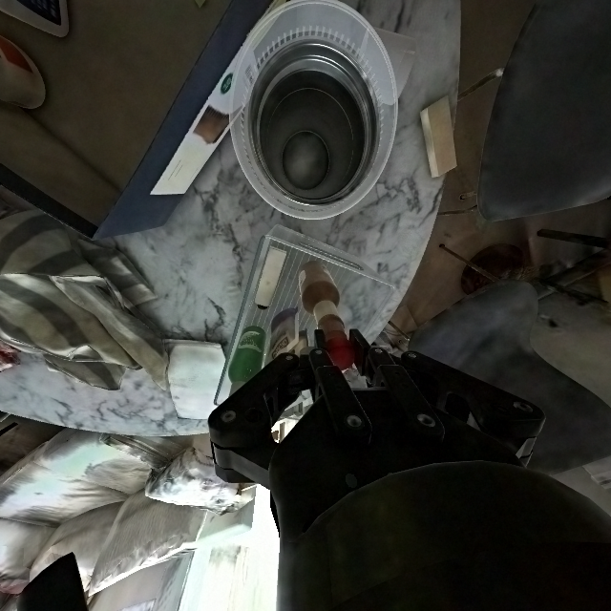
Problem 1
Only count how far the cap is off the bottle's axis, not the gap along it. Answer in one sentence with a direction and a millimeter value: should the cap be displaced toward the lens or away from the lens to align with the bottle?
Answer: It should be displaced 3 mm away from the lens.
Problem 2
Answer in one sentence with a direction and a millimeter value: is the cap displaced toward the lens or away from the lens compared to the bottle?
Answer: It is displaced 3 mm toward the lens.
